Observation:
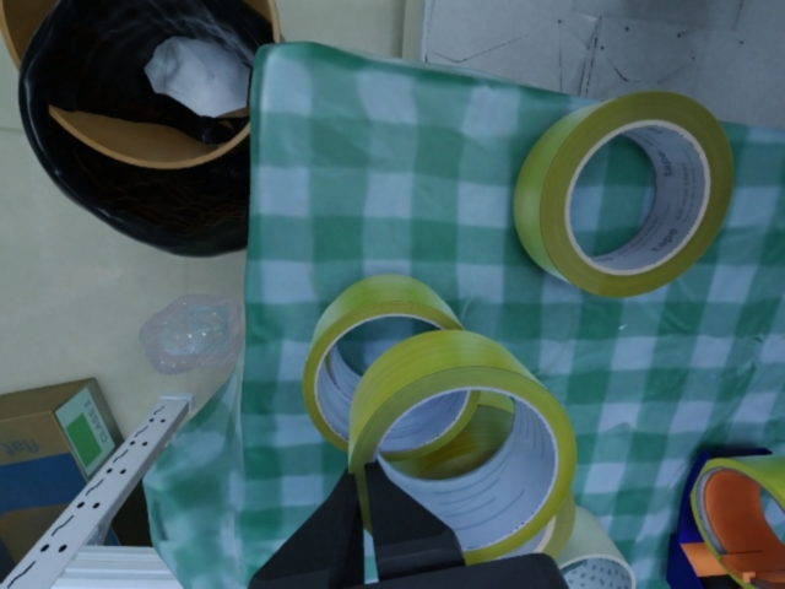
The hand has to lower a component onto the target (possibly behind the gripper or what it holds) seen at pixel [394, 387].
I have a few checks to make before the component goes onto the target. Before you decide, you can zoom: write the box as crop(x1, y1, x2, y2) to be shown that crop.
crop(300, 109, 780, 589)
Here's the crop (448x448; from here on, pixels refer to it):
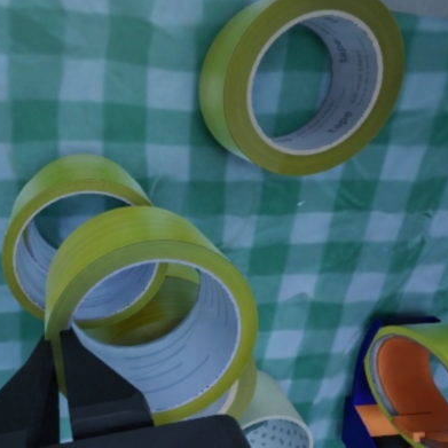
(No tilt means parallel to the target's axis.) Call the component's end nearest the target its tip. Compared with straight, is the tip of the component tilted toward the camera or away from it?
The tip is tilted 3° away from the camera.
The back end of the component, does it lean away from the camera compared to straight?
No
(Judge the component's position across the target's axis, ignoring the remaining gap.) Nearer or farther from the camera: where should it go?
nearer
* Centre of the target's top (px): [87, 259]
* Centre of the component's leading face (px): [132, 287]
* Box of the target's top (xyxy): [1, 179, 170, 330]
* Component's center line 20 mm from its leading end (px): [142, 310]
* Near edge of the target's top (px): [65, 182]
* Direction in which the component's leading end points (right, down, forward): [-0.10, -0.25, 0.96]
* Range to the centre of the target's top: 20.0 cm
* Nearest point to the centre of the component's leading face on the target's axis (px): [88, 267]
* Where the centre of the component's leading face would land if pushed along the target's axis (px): [129, 279]
